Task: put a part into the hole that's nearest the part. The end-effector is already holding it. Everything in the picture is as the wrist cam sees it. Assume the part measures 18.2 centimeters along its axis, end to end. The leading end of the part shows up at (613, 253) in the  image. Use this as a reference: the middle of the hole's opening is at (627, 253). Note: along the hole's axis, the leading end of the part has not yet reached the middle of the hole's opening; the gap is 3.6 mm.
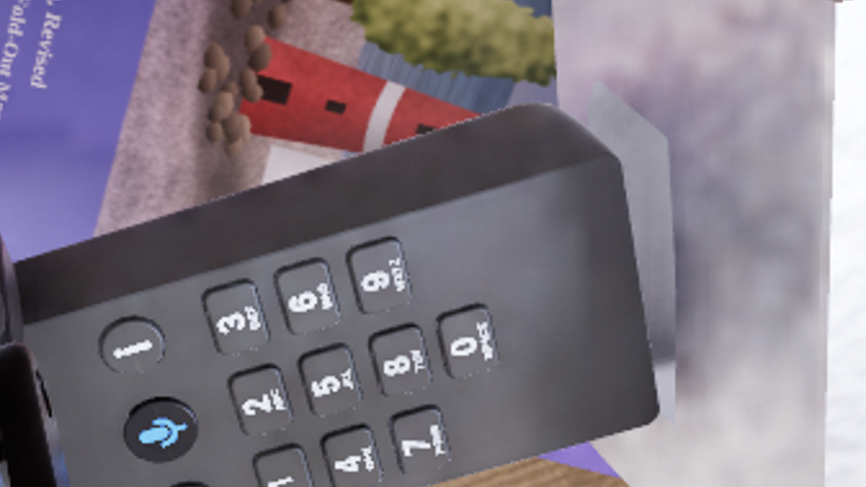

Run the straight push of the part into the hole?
Not yet. Swing the part's tail end 8° closer to the camera, pivoting on its leading end. Shift the part 3.8 mm farther from the camera. Then push it straight in.
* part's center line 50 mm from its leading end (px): (268, 355)
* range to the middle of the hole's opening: 20.0 cm
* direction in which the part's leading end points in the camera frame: [0.95, -0.29, -0.06]
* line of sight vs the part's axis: 74°
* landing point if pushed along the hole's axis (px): (638, 247)
